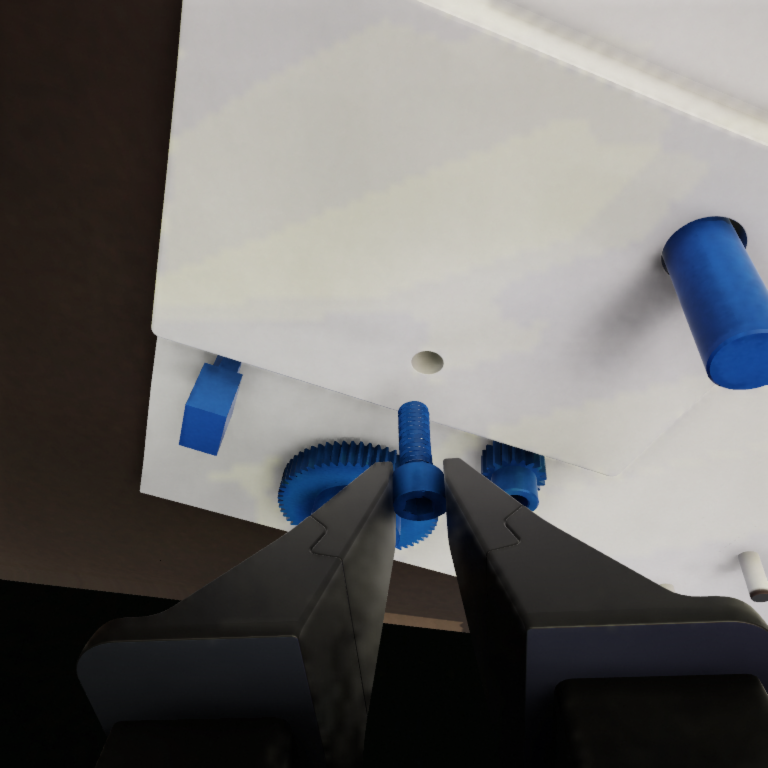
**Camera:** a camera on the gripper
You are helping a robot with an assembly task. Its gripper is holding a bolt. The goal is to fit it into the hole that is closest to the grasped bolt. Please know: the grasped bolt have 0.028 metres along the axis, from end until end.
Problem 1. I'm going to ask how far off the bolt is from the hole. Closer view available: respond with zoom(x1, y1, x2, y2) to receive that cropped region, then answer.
zoom(220, 230, 500, 510)
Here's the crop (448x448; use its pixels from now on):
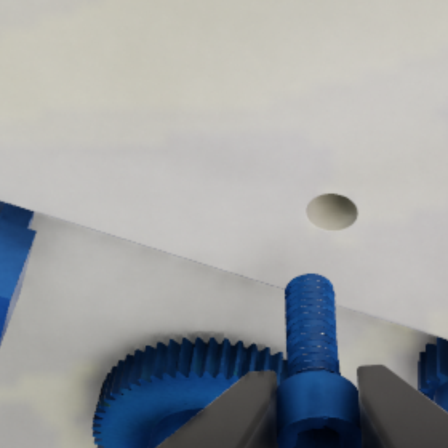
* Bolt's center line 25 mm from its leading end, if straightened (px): (296, 423)
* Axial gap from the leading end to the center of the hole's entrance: 21.6 mm
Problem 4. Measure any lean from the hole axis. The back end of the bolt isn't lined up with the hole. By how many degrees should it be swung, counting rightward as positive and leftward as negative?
-7°
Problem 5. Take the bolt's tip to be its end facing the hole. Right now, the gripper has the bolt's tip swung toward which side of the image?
Left
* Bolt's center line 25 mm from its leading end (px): (318, 425)
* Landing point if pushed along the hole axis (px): (318, 196)
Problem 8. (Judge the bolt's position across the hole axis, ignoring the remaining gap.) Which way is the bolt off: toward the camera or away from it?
Toward the camera, 3.7 mm.
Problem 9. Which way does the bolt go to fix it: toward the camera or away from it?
Away from the camera, 3.7 mm.
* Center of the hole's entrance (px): (331, 213)
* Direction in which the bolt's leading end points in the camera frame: [-0.02, -0.72, 0.69]
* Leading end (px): (309, 290)
